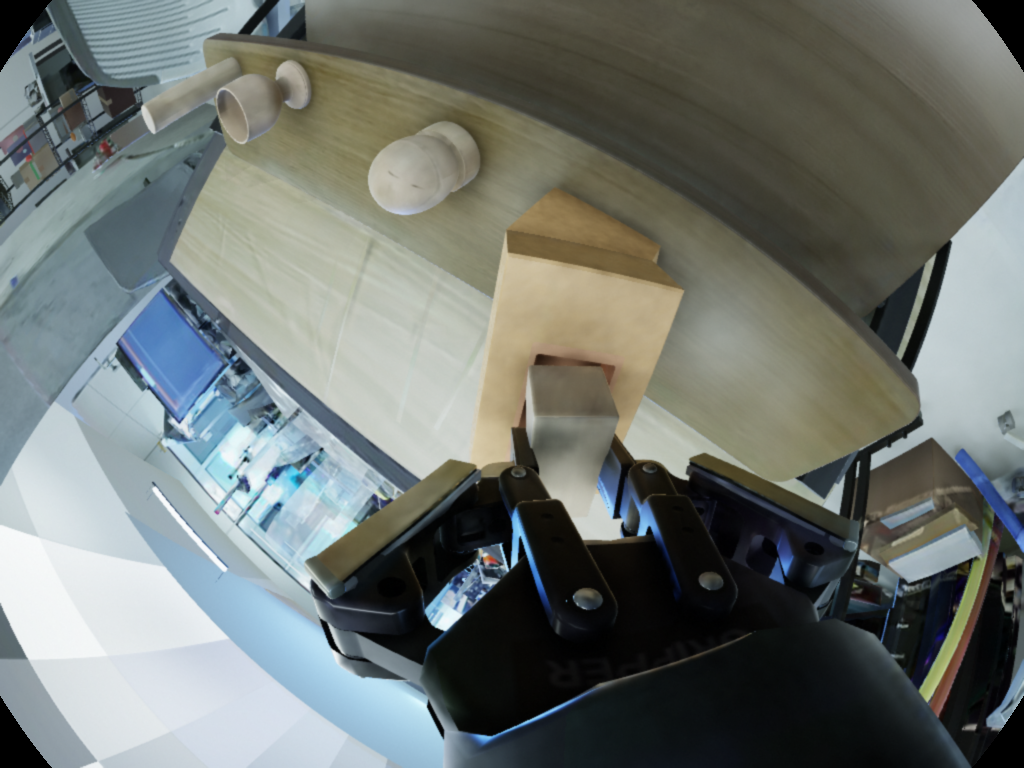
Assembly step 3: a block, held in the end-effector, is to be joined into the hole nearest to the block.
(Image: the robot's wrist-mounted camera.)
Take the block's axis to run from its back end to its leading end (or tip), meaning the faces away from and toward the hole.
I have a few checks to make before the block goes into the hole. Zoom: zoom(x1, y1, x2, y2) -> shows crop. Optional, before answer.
zoom(420, 260, 710, 550)
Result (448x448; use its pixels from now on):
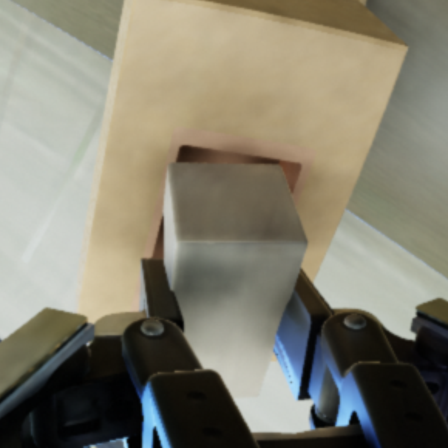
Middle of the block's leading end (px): (210, 251)
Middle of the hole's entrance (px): (213, 251)
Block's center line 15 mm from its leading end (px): (217, 291)
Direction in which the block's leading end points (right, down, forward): [-0.05, -0.62, 0.78]
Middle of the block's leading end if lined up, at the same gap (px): (215, 264)
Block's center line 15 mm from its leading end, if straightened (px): (216, 287)
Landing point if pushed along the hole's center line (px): (208, 238)

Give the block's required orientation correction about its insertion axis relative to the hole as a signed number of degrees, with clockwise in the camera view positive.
7.5°

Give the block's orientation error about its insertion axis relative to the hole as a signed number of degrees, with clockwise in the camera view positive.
-7.5°

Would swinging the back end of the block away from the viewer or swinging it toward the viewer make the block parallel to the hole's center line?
Toward

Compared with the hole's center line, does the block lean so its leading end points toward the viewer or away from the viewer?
Toward

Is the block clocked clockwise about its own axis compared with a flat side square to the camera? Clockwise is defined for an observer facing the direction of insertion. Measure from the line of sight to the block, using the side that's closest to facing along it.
Yes

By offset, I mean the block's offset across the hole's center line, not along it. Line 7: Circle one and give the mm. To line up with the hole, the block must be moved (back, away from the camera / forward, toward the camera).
Back, away from the camera, 5.1 mm
